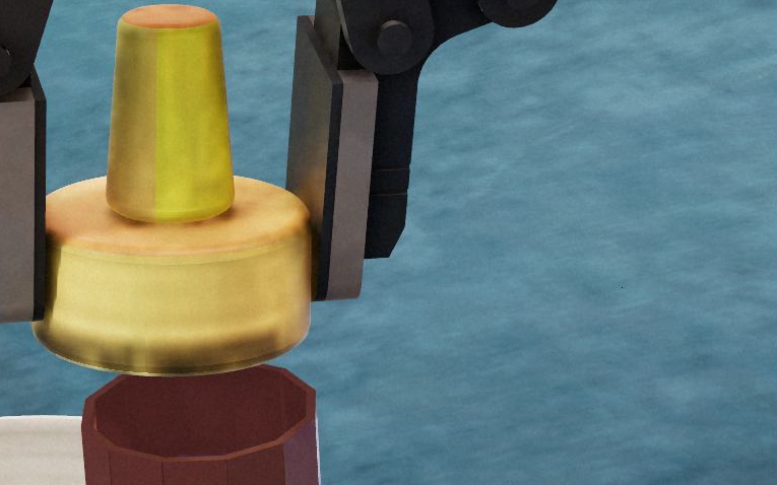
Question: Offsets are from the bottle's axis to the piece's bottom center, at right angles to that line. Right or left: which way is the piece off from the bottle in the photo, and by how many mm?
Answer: Left, 3.3 mm
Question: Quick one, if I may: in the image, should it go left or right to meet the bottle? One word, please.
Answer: right
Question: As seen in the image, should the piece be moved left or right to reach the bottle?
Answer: Right
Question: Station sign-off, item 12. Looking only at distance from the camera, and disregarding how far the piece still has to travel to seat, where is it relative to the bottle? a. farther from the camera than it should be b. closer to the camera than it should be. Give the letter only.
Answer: a
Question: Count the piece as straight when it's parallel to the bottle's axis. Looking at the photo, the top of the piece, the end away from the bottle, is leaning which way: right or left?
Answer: right
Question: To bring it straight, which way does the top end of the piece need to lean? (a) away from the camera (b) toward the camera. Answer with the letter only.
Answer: b
